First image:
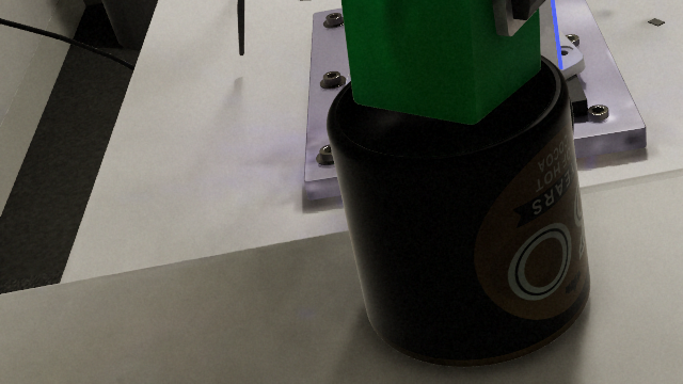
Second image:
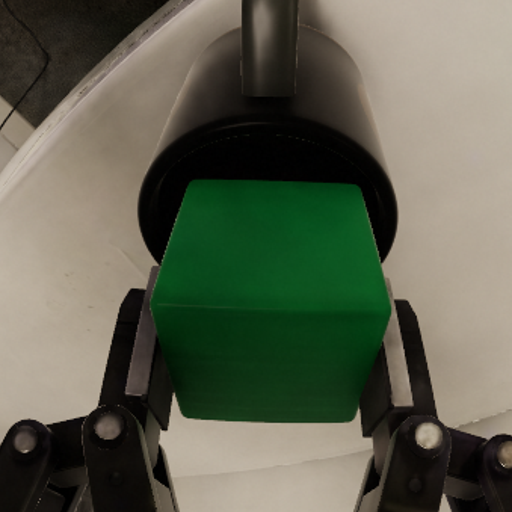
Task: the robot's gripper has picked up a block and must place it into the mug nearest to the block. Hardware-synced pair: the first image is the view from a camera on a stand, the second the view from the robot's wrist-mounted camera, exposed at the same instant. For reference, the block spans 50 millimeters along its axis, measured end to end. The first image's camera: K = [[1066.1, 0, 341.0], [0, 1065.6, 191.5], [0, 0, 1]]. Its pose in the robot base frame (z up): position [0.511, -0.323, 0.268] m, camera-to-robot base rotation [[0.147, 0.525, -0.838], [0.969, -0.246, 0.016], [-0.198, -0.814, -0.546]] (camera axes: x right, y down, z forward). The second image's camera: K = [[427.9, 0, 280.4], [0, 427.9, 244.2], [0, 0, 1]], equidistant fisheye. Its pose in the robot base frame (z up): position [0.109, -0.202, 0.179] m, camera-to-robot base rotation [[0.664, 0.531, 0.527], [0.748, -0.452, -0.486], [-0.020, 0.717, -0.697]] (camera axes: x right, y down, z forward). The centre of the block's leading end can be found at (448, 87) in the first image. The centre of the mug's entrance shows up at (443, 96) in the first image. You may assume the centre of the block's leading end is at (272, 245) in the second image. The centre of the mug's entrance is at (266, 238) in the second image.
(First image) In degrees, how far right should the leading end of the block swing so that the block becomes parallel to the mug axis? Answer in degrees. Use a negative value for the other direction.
+4.5

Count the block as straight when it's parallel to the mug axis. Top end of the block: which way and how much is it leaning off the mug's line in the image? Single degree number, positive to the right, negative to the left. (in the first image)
4.5°

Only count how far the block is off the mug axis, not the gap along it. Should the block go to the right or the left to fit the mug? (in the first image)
It should go to the left.

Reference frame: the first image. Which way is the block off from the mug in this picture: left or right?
right

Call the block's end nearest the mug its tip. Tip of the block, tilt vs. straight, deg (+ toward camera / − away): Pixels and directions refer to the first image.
5.1°

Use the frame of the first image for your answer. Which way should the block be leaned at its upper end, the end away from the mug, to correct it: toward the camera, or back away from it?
Toward the camera
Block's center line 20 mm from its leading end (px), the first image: (444, 35)
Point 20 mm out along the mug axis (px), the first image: (435, 46)
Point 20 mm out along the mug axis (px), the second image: (263, 286)
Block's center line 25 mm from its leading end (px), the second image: (271, 303)
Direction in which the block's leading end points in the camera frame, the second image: [0.00, -0.63, 0.78]
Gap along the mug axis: 3.6 mm
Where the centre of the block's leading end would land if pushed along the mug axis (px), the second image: (273, 237)
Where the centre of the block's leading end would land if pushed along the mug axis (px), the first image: (449, 96)

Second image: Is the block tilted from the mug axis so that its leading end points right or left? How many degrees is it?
0.6 degrees left
